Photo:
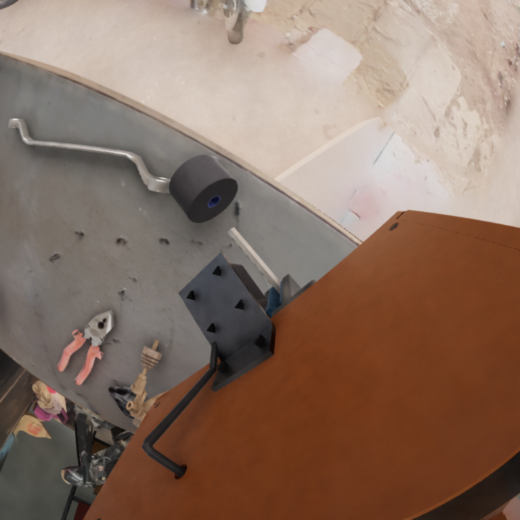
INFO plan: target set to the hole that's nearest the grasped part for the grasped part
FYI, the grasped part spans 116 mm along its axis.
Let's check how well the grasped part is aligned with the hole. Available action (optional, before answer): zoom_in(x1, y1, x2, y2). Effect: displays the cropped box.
zoom_in(160, 160, 260, 260)
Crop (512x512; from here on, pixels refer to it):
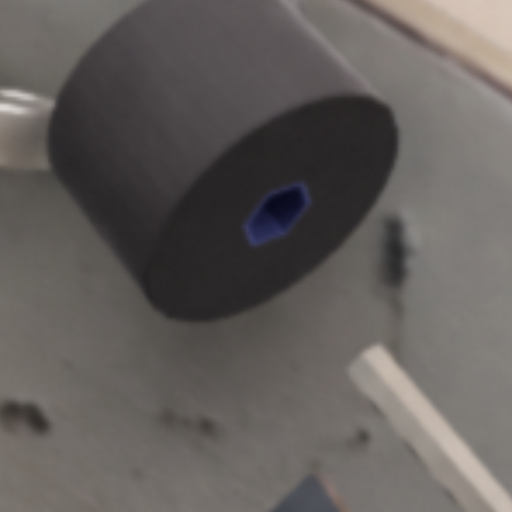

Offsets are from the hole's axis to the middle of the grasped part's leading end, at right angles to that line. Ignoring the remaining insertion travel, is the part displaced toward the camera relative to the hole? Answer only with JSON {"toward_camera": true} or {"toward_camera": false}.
{"toward_camera": true}

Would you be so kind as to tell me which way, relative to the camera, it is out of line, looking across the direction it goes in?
Toward the camera

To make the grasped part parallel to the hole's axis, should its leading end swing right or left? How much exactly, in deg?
Right, 0.6°

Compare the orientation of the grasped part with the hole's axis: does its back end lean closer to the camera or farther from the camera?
Farther

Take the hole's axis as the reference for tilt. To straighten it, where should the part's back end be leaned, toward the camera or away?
It should be leaned toward the camera.
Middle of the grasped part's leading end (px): (362, 359)
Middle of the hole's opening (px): (277, 214)
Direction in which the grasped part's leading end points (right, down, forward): [-0.65, -0.76, 0.06]
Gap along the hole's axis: 30.4 mm
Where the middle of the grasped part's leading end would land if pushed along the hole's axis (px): (249, 223)
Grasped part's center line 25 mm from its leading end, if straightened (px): (466, 483)
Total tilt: 9.0°
